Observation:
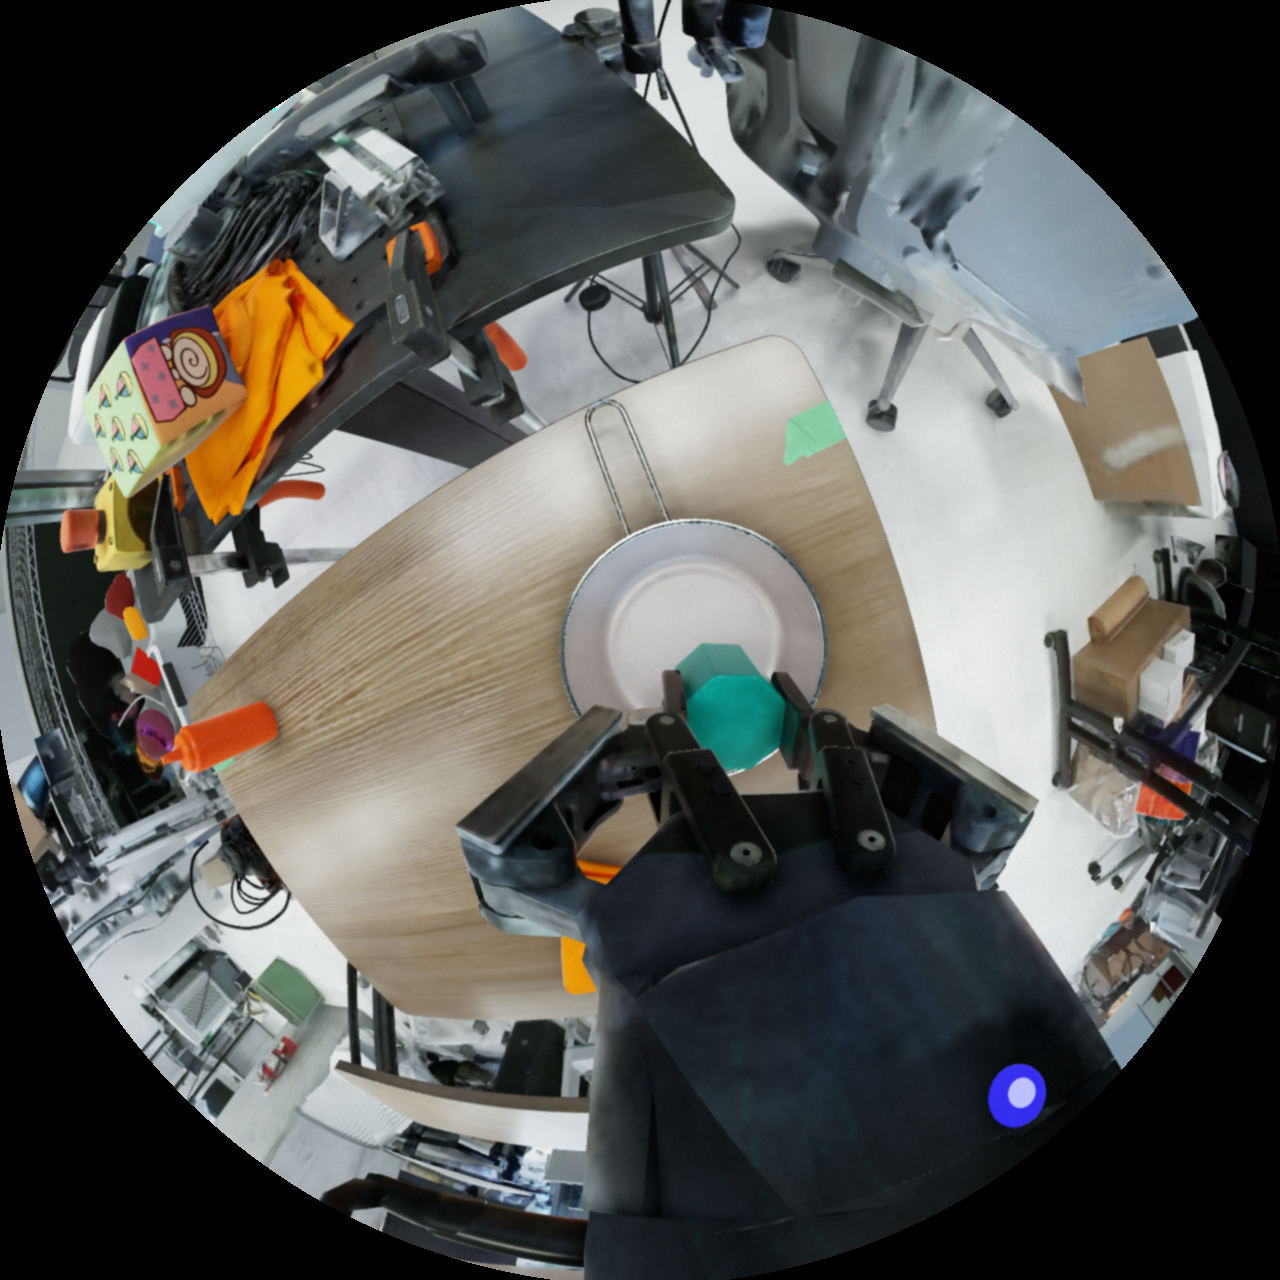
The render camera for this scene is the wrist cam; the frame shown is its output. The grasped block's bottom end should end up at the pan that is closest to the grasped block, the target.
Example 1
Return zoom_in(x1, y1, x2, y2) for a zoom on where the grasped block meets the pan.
zoom_in(480, 390, 950, 860)
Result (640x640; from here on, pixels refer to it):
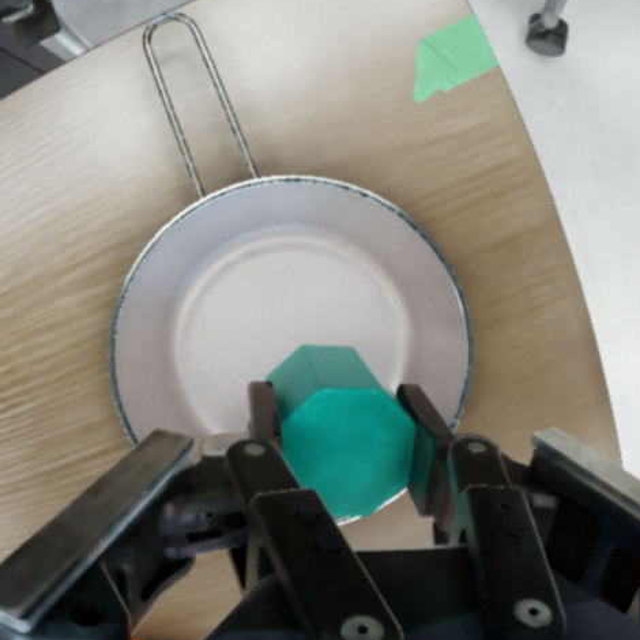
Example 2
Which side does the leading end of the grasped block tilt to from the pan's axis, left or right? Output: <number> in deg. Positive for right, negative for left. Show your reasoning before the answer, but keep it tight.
Leading end at (323,400)
30 mm back along its center line: (339,439)
If it were straight, that would be at (333,433)
The difference has a component of 4.2 px right
At about 3.68 px/mm, that's 4.2 / 3.68 = 1.1 mm
Its rear end leans asin(1.1 / 30) = 2° that way, so its leading end points left
Answer: -2
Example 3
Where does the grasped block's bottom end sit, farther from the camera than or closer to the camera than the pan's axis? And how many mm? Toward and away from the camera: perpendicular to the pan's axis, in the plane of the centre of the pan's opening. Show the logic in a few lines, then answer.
Leading end at (323,400), pan at (293,366)
Gap along the axis ≈ 28.9 mm
Pushed straight in, it lands at (315,376)
Its miss has a component of 14.9 px farther from the camera
Scale that way ≈ 2.66 px/mm
Offset = 14.9 / 2.66 = 5.6 mm
Answer: 5.6 mm farther
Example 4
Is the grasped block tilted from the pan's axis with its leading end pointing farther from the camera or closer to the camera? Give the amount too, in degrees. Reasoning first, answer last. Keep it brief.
If it were straight, the grasped block would be seen about 18° from end-on
It's seen about 23° from end-on
Its rear end leans 23 - 18 = 5° farther from the camera, so its leading end points closer to the camera
Answer: 5° closer
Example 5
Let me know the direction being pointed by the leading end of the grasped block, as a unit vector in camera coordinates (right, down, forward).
[0.02, -0.26, 0.97]
